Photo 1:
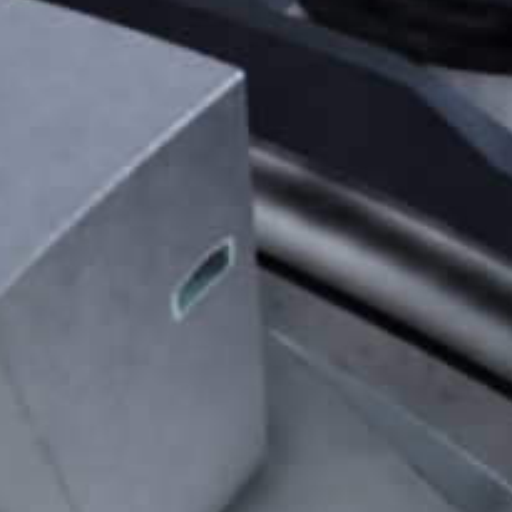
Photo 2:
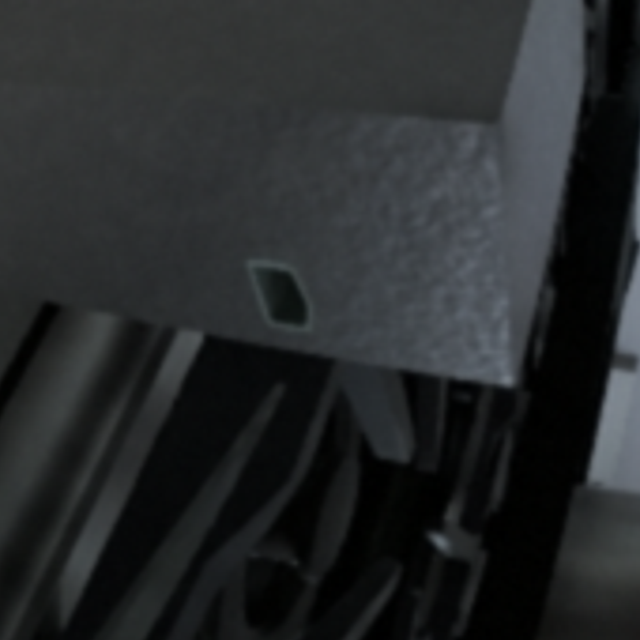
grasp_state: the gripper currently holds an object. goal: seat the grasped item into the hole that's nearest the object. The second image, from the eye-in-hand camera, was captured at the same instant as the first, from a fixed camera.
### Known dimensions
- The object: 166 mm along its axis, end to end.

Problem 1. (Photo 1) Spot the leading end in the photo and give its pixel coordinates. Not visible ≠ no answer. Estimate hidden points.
(266, 329)
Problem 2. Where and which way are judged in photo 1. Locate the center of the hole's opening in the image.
(203, 275)
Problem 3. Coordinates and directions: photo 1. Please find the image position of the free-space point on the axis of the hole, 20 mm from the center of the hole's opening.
(359, 362)
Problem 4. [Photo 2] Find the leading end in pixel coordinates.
(281, 383)
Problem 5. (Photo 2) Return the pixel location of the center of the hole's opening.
(283, 297)
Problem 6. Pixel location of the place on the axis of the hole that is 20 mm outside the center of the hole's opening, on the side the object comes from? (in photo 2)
(204, 475)
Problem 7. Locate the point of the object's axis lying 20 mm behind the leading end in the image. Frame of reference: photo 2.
(162, 580)
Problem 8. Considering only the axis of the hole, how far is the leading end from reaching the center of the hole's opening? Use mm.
12 mm
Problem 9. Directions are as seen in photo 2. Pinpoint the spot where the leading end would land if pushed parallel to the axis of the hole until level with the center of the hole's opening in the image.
(328, 271)
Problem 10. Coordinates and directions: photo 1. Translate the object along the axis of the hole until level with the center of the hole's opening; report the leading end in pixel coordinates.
(166, 275)
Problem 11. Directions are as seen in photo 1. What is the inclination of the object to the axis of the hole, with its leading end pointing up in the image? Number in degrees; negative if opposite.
+6
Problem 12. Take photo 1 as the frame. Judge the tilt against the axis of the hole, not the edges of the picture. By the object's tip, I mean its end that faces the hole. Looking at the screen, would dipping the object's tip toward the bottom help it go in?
Yes
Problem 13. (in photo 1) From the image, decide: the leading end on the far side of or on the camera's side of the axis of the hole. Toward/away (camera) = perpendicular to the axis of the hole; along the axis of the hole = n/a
Camera's side
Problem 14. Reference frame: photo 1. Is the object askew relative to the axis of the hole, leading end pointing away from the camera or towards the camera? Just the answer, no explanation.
Towards
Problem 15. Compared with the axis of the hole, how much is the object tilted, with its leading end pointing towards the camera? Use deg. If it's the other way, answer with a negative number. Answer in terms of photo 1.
+3
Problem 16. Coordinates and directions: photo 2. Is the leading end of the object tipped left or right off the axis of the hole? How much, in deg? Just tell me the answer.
Right, 7°
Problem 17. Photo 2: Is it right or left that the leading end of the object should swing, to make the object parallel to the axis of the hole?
Left
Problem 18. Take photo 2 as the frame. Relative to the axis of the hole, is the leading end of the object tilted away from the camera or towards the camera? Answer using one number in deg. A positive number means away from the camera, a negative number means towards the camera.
+1
